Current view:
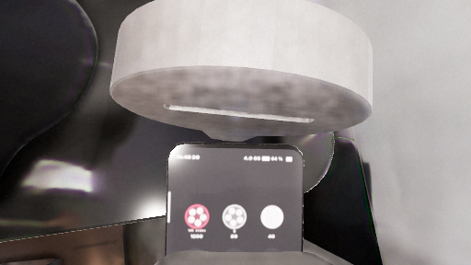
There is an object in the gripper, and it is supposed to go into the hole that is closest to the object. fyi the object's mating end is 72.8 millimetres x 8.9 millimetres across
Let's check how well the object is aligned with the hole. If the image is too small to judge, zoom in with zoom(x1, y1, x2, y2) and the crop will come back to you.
zoom(110, 5, 370, 265)
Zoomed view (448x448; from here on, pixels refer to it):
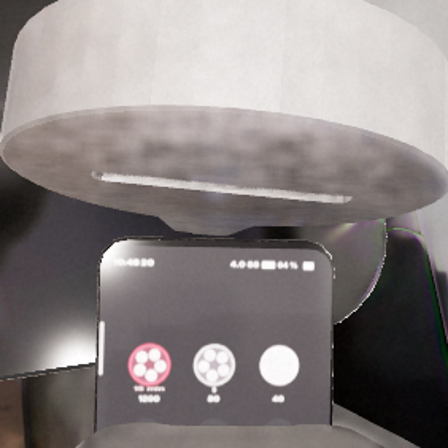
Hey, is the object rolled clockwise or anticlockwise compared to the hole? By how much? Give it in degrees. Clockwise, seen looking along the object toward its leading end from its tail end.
0.7° anticlockwise
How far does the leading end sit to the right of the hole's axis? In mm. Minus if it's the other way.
0
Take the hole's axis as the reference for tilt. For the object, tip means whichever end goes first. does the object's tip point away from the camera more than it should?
no
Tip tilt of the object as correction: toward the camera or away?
As correction, the tip should be tilted 8.1° away from the camera.
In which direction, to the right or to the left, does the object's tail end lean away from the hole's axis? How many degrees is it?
3.1° right
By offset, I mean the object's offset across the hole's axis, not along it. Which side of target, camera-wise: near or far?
Far.
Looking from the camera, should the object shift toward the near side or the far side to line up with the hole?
Near side
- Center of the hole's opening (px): (222,188)
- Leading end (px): (218,237)
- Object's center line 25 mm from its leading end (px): (216,318)
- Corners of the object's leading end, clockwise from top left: (112,235), (323,240), (316,240), (115,235)
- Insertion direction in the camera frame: [0.08, -0.98, 0.18]
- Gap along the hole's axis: 12 mm
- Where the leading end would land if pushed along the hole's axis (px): (221,200)
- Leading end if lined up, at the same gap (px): (219,229)
